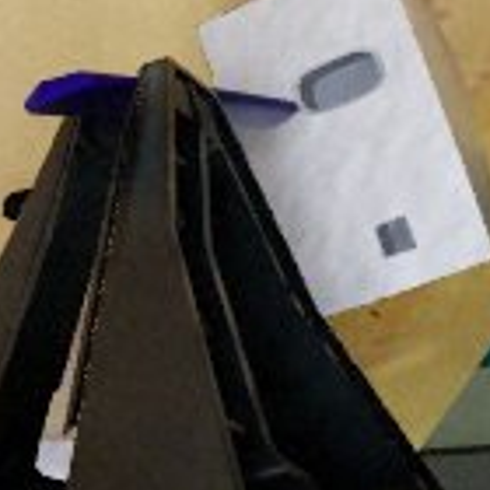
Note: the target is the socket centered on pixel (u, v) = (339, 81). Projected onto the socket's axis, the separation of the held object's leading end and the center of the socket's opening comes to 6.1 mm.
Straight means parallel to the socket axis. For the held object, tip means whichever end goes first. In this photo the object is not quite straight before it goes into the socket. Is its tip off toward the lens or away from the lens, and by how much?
Toward the lens, 3°

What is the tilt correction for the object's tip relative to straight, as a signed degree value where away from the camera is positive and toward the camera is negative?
+3°

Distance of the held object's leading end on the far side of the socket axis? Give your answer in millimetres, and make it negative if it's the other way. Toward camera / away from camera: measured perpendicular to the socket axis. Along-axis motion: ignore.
7.9

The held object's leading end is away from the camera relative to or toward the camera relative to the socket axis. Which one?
away

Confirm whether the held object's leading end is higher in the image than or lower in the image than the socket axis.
lower

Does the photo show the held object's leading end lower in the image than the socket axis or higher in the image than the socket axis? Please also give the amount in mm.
9.3 mm lower
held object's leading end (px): [280, 116]
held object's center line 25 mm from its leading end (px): [225, 110]
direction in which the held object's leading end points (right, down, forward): [0.49, 0.05, 0.87]
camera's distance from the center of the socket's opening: 20.7 cm
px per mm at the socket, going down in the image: 5.2
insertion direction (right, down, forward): [0.44, 0.06, 0.90]
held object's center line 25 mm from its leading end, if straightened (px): [233, 108]
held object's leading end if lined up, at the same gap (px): [330, 78]
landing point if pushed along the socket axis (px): [289, 118]
